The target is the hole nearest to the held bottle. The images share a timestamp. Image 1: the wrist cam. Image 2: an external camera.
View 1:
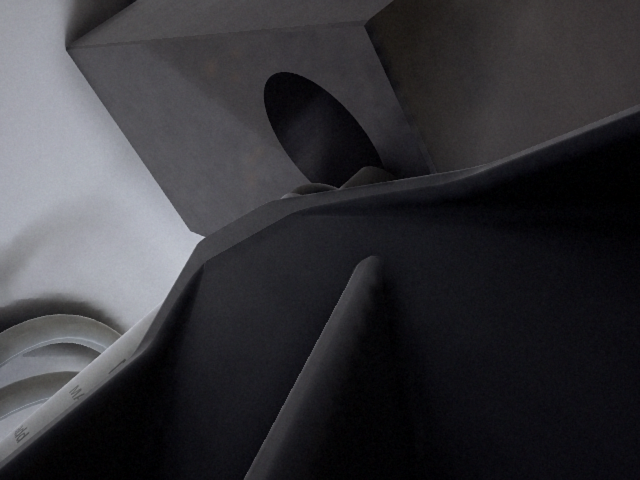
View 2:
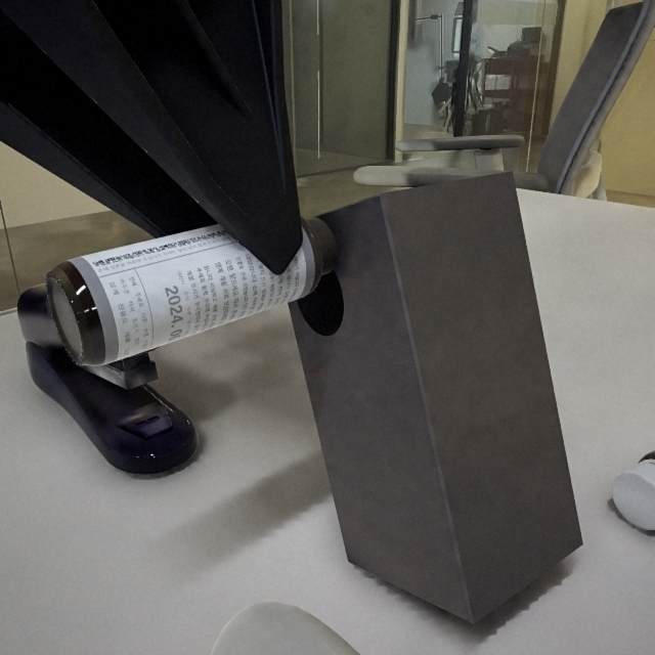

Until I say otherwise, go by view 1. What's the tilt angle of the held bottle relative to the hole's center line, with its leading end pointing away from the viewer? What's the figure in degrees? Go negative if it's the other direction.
-4
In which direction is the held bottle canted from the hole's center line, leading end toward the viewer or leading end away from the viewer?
toward
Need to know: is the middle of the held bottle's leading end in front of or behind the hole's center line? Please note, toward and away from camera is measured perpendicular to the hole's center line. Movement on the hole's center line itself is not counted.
in front
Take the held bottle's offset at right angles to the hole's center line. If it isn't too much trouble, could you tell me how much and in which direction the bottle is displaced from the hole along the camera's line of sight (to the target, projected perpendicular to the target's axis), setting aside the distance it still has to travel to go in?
7.5 mm toward the camera
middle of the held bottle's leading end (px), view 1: (400, 212)
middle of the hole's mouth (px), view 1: (323, 146)
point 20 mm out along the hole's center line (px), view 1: (222, 232)
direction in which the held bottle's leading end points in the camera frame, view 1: [0.71, -0.64, 0.29]
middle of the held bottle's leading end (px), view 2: (318, 246)
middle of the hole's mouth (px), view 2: (317, 294)
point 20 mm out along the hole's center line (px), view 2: (258, 310)
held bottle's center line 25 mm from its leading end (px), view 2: (242, 268)
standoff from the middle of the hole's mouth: 1.6 mm
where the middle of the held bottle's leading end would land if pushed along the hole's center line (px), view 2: (323, 245)
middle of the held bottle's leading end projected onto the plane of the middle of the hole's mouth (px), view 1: (407, 205)
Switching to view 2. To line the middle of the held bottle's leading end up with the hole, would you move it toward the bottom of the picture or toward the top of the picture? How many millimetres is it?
13.4 mm down
